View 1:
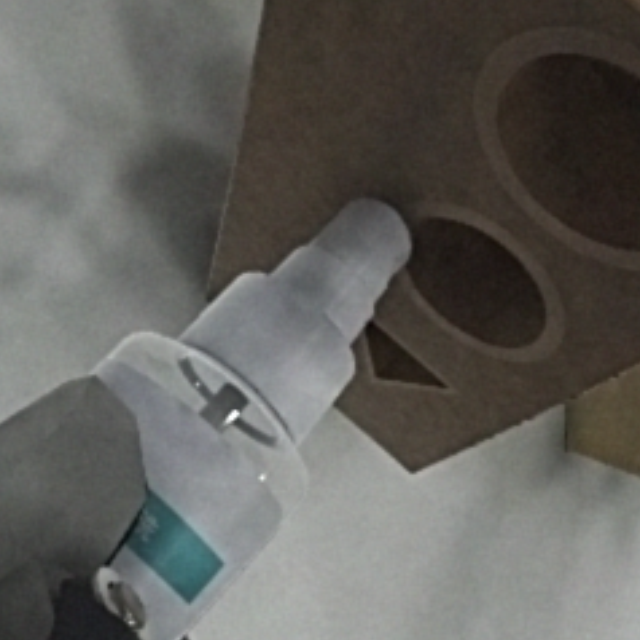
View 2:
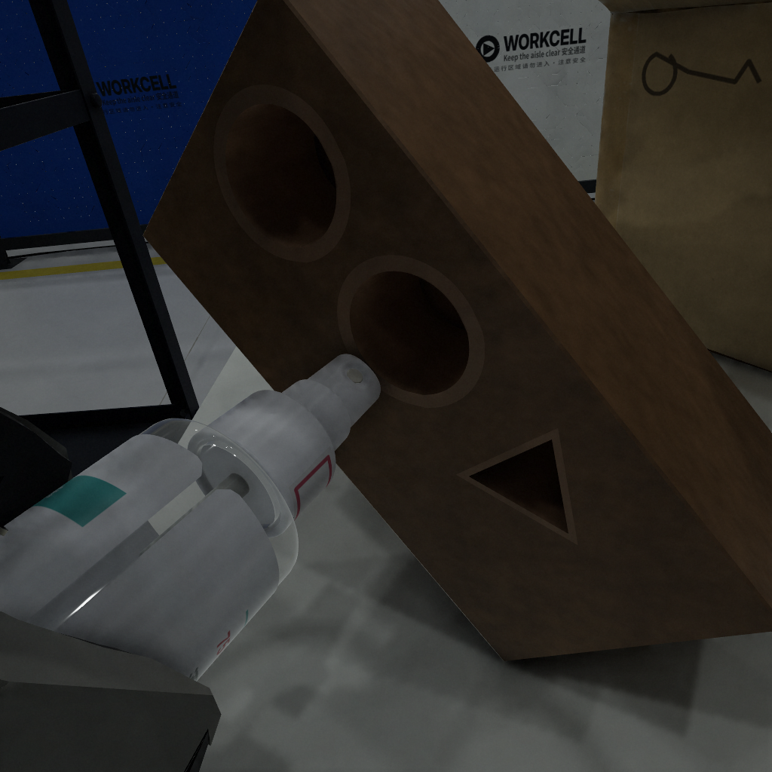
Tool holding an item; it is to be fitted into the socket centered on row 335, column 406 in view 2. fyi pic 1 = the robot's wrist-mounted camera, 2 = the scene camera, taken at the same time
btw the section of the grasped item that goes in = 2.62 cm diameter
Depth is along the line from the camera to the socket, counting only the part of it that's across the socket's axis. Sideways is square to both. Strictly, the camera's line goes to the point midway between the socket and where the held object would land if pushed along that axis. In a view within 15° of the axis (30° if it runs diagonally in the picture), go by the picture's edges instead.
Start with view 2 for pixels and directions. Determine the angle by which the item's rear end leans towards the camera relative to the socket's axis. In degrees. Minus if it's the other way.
-1
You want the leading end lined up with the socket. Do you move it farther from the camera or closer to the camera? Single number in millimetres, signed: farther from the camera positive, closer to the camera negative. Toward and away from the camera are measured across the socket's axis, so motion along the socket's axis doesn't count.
-19
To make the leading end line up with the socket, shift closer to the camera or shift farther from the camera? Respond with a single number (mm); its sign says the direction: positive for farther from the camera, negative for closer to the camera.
-19
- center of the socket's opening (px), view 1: [471, 285]
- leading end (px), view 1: [382, 226]
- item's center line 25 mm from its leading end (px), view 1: [303, 317]
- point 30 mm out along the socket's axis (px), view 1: [384, 403]
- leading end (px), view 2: [357, 377]
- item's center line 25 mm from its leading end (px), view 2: [295, 433]
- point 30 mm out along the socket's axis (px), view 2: [331, 402]
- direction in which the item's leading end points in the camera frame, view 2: [0.52, -0.50, 0.69]
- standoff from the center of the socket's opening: 2 mm
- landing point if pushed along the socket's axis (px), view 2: [362, 373]
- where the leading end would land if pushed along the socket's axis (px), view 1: [388, 219]
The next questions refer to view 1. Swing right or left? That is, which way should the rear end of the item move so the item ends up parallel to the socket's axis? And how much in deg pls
1 degree right
